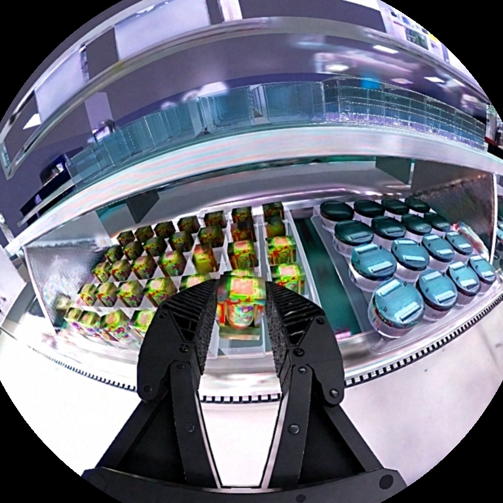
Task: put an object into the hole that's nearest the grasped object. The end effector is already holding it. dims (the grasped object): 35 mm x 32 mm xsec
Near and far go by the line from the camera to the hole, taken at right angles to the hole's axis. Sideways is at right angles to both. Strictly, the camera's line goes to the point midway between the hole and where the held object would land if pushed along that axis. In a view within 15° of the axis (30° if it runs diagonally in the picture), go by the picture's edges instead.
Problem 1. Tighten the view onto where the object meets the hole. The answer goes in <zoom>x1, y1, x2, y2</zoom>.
<zoom>200, 280, 310, 390</zoom>
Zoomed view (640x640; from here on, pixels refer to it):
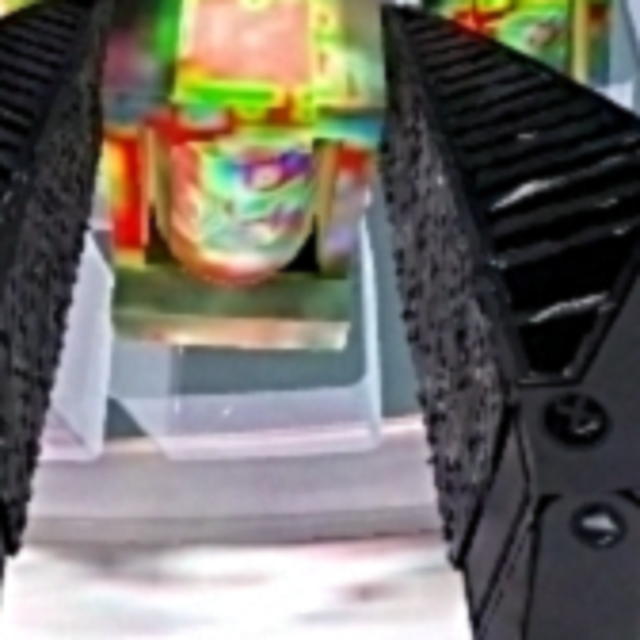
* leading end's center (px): [230, 256]
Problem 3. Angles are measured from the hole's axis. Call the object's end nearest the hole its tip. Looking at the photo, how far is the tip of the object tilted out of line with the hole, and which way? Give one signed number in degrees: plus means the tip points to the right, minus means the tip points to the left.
-13.0°
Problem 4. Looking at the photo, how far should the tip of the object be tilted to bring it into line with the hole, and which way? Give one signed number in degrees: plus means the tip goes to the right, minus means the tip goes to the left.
13.0°
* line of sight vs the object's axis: 29.7°
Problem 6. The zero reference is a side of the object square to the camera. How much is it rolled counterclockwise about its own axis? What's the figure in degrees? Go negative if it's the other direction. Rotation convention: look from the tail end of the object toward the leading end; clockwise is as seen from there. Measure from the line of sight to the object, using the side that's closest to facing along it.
1.4
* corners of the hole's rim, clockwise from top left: [120, 178], [359, 157], [370, 385], [97, 398]
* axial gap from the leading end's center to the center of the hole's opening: 5 mm
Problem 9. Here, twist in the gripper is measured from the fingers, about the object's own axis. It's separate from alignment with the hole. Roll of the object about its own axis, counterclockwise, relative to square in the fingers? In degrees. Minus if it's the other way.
-0.5
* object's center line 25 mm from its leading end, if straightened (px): [191, 165]
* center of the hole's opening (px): [234, 276]
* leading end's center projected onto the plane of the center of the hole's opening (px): [237, 272]
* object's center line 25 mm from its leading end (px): [236, 165]
